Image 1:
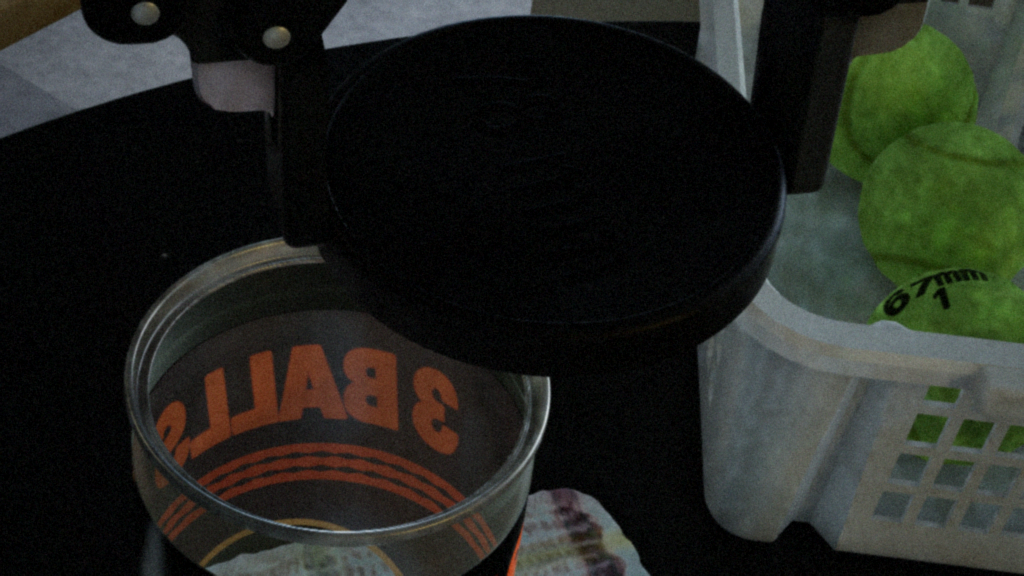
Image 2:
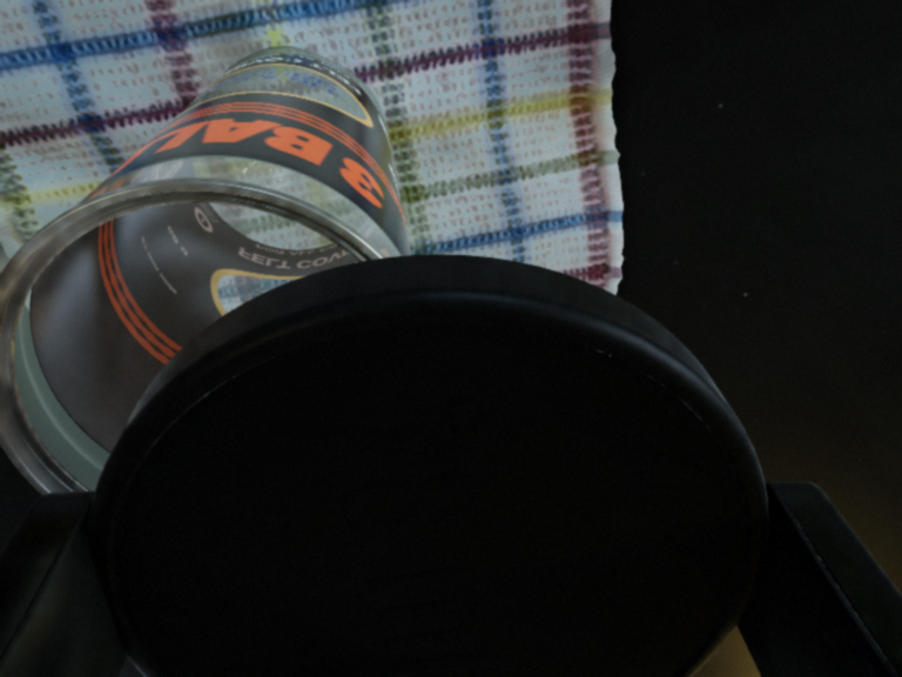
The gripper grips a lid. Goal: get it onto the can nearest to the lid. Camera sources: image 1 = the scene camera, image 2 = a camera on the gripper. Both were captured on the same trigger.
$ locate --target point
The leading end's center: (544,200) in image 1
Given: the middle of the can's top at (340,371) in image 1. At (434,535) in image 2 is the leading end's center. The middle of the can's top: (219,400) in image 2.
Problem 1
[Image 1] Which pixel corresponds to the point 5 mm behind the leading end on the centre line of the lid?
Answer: (546,178)
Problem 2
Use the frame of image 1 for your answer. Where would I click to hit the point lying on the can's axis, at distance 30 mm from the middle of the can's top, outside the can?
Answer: (350,245)
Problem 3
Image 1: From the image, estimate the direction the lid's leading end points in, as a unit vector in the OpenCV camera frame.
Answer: [-0.06, 0.69, 0.72]
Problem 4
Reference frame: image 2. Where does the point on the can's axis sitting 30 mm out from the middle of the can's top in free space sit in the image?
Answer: (183,523)
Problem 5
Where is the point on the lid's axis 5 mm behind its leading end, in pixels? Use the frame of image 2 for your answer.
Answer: (435,565)
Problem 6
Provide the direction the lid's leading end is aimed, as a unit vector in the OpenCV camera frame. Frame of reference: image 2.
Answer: [-0.06, -0.51, 0.86]
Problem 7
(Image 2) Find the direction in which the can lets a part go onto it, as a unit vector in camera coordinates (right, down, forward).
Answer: [-0.12, -0.47, 0.88]
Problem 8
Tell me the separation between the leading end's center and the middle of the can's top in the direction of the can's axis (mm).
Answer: 36.7
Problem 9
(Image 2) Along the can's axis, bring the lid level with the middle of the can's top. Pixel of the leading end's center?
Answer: (412,385)
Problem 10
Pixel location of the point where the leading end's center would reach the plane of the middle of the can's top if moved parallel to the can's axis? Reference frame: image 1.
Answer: (518,355)
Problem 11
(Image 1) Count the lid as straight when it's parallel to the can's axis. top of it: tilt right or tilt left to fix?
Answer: right
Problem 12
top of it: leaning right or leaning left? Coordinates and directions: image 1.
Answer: left
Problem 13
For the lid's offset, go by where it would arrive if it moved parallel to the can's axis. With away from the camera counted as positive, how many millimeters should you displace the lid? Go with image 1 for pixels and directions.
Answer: -9.7 mm
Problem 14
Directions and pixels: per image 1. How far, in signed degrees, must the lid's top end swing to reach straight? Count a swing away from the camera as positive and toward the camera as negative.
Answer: +3.6°
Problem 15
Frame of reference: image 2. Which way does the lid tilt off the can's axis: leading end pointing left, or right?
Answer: Right
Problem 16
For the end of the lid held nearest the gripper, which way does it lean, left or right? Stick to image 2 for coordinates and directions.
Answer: left
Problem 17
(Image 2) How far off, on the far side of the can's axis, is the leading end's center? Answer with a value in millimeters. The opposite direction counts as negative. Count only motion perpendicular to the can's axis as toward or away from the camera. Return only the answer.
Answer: -5.3
